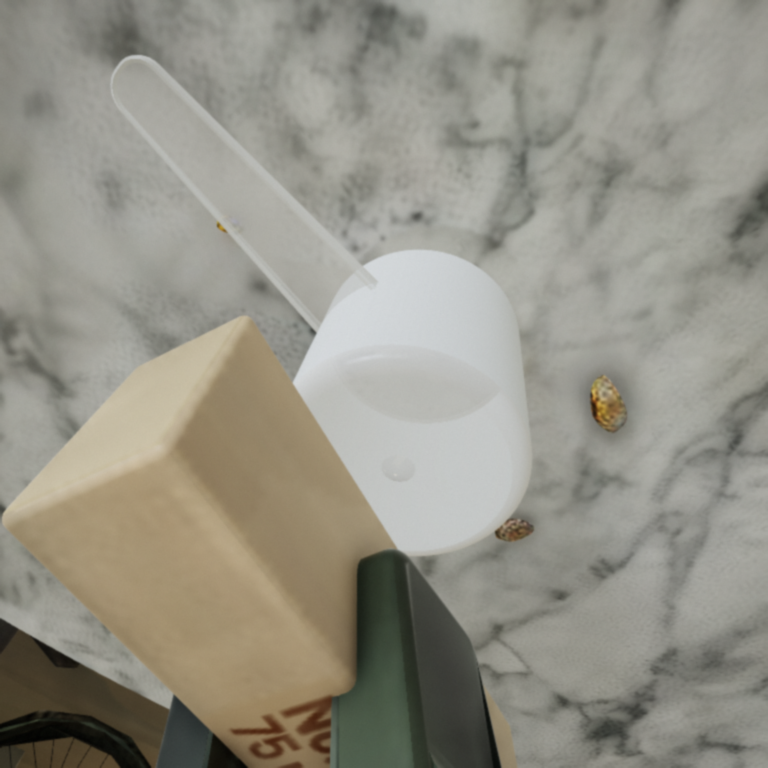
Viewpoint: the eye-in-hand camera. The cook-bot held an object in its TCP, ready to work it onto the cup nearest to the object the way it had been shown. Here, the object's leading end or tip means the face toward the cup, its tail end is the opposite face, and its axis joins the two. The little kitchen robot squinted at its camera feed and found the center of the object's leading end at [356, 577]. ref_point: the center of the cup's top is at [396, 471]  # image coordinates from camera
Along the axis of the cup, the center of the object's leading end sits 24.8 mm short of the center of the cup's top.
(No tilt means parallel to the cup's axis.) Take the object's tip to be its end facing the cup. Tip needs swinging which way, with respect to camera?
Toward the camera.
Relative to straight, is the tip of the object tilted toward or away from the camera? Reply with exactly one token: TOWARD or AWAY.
AWAY
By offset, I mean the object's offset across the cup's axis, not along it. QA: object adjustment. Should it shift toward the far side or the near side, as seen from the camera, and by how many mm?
Far side, 2.1 mm
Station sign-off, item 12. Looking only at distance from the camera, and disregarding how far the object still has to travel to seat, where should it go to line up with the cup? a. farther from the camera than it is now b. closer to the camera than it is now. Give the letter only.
a
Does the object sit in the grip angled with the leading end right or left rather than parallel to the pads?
right
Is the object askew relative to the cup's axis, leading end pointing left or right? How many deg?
6 degrees left
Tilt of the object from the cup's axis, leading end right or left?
left
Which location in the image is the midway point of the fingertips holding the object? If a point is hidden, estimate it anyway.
[343, 633]
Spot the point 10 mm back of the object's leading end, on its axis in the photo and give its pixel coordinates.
[351, 643]
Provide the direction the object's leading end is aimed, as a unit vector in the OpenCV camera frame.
[0.01, -0.45, 0.89]
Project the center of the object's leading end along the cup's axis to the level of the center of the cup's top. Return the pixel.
[382, 458]
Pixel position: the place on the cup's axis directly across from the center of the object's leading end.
[374, 592]
